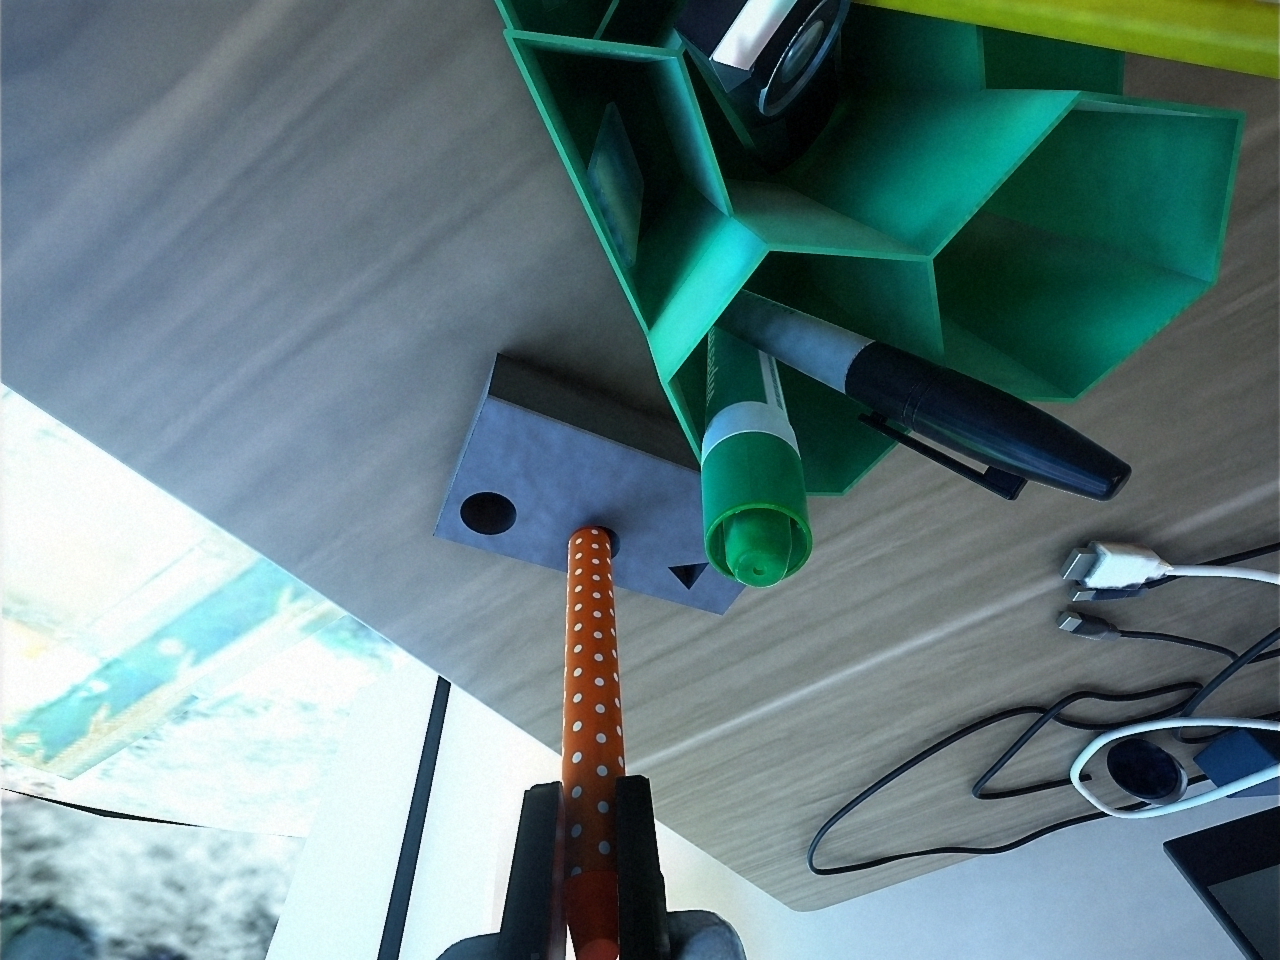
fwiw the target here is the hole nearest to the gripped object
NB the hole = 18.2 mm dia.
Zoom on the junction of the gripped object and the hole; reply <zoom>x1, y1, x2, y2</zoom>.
<zoom>520, 470, 710, 660</zoom>
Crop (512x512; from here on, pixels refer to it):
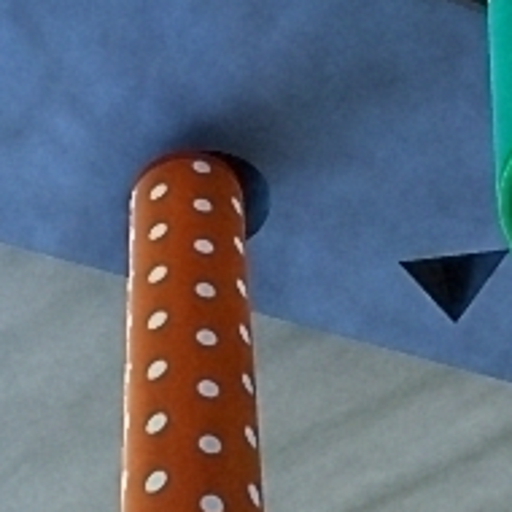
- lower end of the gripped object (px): (187, 192)
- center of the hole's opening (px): (202, 203)
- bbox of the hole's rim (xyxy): [133, 150, 271, 254]
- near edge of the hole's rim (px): (199, 150)
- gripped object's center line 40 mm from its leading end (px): (191, 423)
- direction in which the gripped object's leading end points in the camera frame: [-0.08, -0.53, 0.85]
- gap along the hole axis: 3 mm
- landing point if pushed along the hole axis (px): (186, 175)
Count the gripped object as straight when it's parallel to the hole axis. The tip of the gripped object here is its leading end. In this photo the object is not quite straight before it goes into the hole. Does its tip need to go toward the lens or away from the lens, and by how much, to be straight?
Toward the lens, 4°
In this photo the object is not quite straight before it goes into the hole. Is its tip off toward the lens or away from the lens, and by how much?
Away from the lens, 4°
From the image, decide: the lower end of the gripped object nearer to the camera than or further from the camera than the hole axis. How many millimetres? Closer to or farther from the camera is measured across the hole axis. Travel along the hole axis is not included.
nearer, 5 mm
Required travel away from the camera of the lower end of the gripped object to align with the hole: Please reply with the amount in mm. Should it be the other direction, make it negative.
5
